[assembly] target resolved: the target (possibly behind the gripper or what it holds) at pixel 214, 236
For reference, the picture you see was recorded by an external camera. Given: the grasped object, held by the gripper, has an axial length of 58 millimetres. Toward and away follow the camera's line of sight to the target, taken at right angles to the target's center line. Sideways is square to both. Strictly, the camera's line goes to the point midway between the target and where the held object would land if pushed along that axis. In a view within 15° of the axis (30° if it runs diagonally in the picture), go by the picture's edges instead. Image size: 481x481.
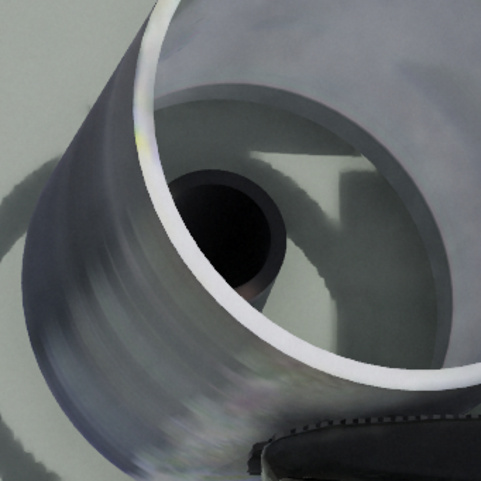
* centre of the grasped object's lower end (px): (240, 293)
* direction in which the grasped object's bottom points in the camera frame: [-0.23, 0.38, 0.90]
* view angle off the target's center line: 21°
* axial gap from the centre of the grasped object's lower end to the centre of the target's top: 6 mm
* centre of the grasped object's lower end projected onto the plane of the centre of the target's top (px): (234, 307)
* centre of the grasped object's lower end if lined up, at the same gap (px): (220, 221)
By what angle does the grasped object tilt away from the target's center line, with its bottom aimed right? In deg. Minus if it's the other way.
-8
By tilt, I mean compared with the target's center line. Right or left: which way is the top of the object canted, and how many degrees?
Right, 8 degrees
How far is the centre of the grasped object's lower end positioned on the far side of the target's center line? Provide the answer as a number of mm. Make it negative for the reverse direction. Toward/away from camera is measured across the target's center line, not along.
-8
